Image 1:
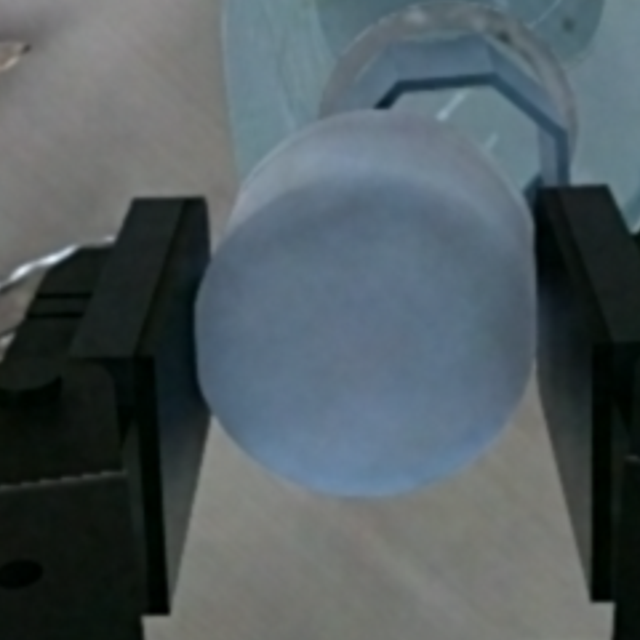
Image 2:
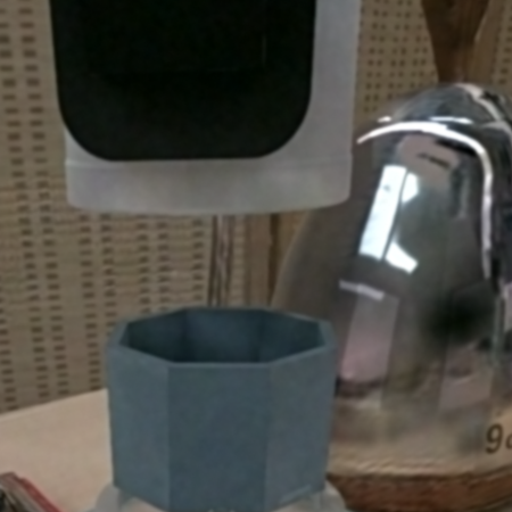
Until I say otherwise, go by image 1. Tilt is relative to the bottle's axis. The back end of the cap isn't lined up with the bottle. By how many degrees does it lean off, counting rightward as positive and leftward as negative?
-2°
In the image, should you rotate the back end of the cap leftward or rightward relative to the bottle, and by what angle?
Rightward, 2°
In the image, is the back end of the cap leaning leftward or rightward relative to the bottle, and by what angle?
Leftward, 2°
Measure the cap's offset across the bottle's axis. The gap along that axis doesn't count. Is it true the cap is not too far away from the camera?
No
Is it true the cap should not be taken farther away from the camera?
Yes
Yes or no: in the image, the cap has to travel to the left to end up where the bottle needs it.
No
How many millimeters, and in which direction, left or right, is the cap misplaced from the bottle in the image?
9.2 mm, left
